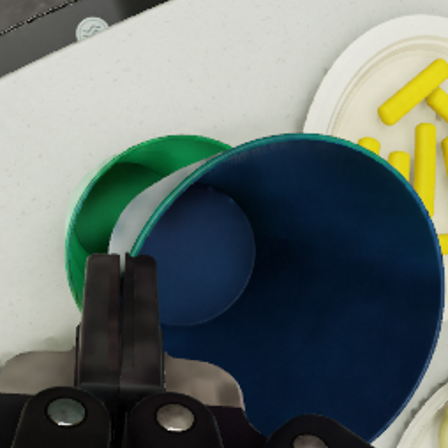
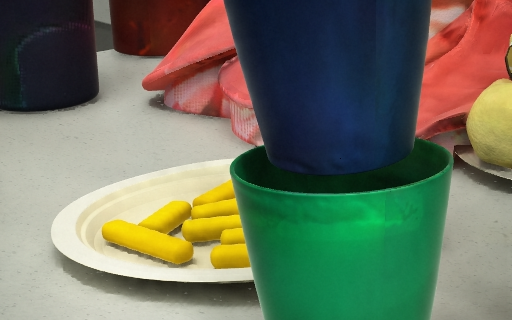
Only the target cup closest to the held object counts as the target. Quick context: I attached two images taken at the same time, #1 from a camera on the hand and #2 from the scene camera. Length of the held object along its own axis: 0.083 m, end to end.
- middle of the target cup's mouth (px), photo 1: (182, 252)
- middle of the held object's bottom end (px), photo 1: (184, 254)
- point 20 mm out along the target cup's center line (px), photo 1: (203, 265)
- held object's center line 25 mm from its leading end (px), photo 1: (209, 269)
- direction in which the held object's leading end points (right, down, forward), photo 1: [-0.28, -0.08, 0.96]
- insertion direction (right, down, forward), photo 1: [-0.32, -0.12, 0.94]
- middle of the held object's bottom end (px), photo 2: (340, 151)
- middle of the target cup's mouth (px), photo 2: (341, 161)
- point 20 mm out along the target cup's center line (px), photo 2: (338, 106)
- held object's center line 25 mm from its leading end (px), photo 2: (335, 83)
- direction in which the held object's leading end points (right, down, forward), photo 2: [0.09, 0.94, 0.32]
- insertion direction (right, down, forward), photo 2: [0.06, 0.96, 0.27]
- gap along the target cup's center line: 3.6 mm
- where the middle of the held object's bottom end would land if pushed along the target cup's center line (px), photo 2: (341, 161)
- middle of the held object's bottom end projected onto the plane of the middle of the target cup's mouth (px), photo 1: (181, 252)
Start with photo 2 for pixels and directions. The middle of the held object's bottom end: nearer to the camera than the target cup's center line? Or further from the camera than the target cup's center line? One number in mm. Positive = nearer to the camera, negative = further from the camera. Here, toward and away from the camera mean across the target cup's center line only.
0.3
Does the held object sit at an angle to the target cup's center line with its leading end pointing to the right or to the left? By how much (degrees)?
1.9 deg right
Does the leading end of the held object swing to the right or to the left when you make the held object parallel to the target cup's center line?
left
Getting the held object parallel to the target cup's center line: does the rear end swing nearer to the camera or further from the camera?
further
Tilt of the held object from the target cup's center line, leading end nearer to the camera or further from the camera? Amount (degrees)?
2.9 deg further
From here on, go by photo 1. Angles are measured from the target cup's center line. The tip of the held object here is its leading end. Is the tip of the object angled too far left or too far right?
Too far right
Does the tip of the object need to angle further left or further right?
Further left
